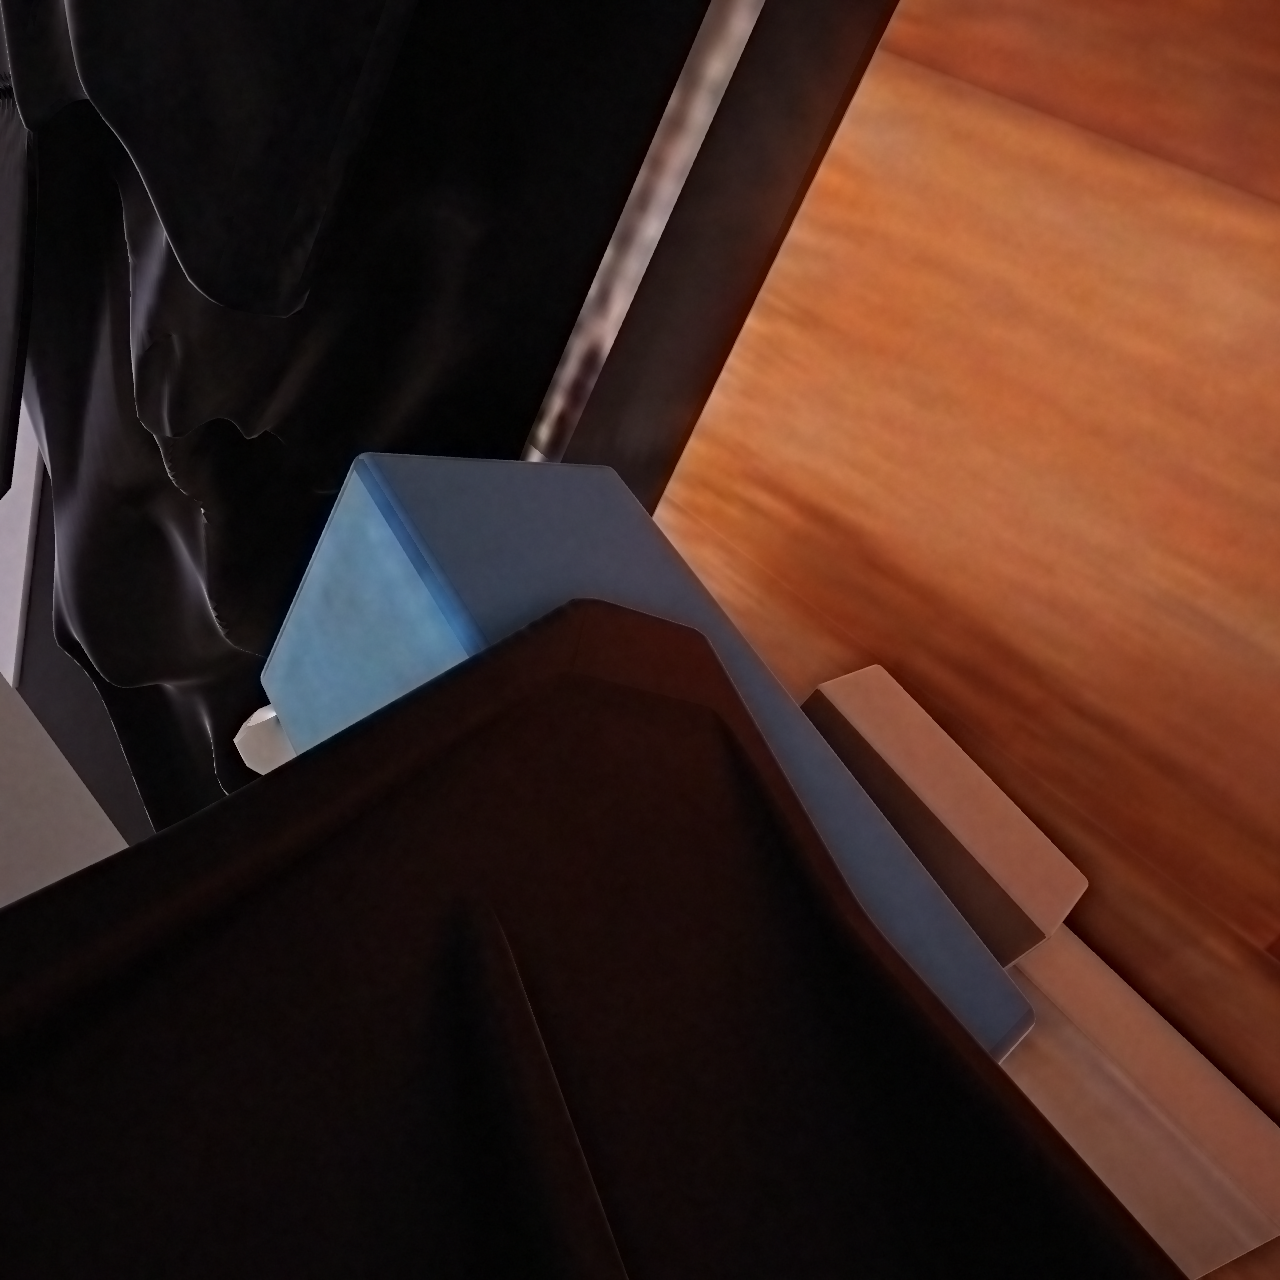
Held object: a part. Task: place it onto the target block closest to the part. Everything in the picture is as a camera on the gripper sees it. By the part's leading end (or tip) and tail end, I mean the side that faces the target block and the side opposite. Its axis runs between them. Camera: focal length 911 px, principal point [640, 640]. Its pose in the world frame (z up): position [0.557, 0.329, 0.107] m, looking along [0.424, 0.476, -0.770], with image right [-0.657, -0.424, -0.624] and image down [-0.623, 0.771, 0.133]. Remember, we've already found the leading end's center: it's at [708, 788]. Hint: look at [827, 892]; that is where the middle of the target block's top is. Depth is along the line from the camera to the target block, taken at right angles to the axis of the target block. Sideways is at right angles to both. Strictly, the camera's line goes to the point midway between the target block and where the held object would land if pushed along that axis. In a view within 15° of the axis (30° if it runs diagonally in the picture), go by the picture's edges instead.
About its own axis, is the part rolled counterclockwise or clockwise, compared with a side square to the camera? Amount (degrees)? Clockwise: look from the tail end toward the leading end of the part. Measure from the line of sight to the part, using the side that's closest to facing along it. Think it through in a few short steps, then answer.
Across its leading end, its midline runs from [549, 560] to [919, 1091]
Square to the camera, that would run from [608, 497] to [821, 1117]
So it's rolled about 21° counterclockwise
Answer: Counterclockwise, 21°
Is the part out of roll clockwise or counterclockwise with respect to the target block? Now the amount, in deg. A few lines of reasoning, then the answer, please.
Across its leading end, its midline runs from [549, 560] to [919, 1091]
Matched to the target block, that would run from [544, 568] to [928, 1085]
So it's rolled about 2° clockwise
Answer: Clockwise, 2°
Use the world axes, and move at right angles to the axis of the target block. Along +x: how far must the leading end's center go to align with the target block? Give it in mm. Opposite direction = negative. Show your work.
Move toward the bottom of the picture ≈ 13.9 mm, along [-0.95, 0.31, 0.00]
Move to the far side ≈ 0.5 mm, along [0.31, 0.95, 0.00]
x: 13.9 × -0.95 + 0.5 × 0.31 = -13.0 mm
Answer: -13.0
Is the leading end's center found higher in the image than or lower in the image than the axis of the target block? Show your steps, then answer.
Leading end at [708, 788], target block at [827, 892]
Gap along the axis ≈ 8.7 mm
Pushed straight on, it lands at [756, 766]
Its miss has a component of 144.2 px toward the top of the picture
Scale that way ≈ 10.34 px/mm
Offset = 144.2 / 10.34 = 13.9 mm
Answer: Higher
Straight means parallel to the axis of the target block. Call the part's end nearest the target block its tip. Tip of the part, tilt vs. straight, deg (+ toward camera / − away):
2°
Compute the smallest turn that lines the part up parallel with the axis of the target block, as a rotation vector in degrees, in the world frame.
[1, -4, 0]
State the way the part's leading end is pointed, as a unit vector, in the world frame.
[-0.08, -0.01, -1.00]
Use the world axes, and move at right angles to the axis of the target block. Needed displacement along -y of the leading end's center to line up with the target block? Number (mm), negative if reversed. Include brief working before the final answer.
Move toward the bottom of the picture ≈ 13.9 mm, along [-0.95, 0.31, 0.00]
Move to the far side ≈ 0.5 mm, along [0.31, 0.95, 0.00]
y: 13.9 × 0.31 + 0.5 × 0.95 = 4.8 mm
Answer: -4.8
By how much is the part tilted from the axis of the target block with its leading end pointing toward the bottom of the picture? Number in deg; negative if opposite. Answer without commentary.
4
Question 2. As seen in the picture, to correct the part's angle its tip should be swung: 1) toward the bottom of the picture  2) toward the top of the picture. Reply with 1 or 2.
2
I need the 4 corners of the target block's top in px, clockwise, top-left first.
[816, 679], [1057, 940], [840, 1093], [658, 856]
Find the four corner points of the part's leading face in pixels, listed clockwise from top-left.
[612, 460], [1049, 1016], [814, 1151], [495, 646]
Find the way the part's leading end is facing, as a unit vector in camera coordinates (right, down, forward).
[0.68, -0.09, 0.73]
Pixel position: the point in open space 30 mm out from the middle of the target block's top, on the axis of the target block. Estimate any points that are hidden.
[636, 1034]
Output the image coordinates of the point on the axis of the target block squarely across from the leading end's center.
[782, 925]
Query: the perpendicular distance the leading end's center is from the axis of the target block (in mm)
14.0 mm
